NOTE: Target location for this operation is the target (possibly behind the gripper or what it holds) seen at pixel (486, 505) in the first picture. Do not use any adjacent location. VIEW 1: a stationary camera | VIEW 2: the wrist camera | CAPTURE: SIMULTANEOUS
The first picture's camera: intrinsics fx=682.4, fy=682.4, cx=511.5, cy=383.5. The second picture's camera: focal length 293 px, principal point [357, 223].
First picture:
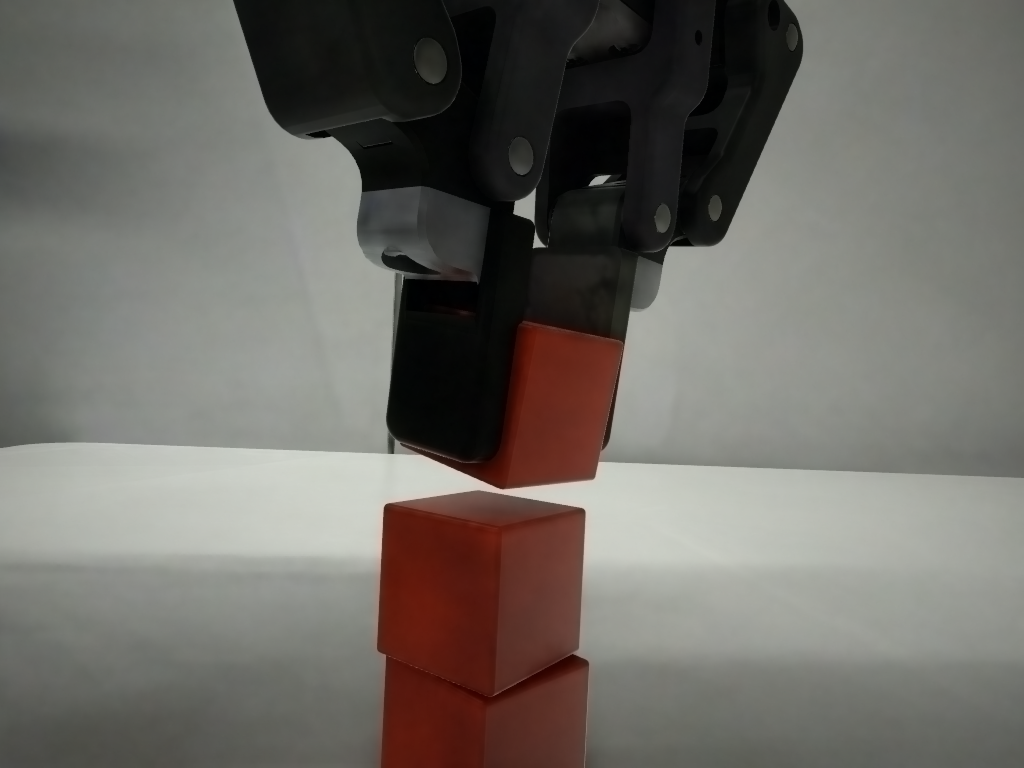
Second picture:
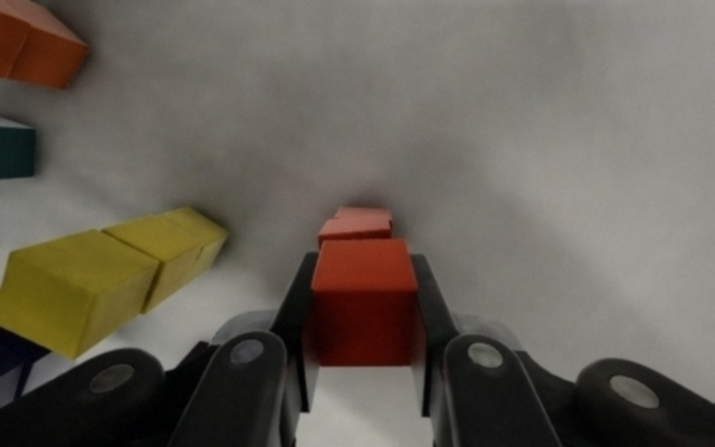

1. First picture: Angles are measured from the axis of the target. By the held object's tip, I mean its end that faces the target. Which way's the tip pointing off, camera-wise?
Away from the camera.

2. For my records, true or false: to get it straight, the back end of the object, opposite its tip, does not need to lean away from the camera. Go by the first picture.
False

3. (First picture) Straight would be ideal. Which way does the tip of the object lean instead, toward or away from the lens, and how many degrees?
Away from the lens, 6°

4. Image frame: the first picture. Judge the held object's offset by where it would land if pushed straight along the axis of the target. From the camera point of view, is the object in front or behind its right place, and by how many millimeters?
Behind, 2.5 mm

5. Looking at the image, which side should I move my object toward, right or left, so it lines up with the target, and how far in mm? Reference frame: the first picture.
Left, 1.6 mm

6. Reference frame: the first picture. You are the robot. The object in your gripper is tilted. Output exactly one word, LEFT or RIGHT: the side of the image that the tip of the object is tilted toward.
LEFT

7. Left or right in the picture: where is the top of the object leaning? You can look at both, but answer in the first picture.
Right

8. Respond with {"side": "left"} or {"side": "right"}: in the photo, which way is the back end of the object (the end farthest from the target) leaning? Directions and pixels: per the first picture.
{"side": "right"}
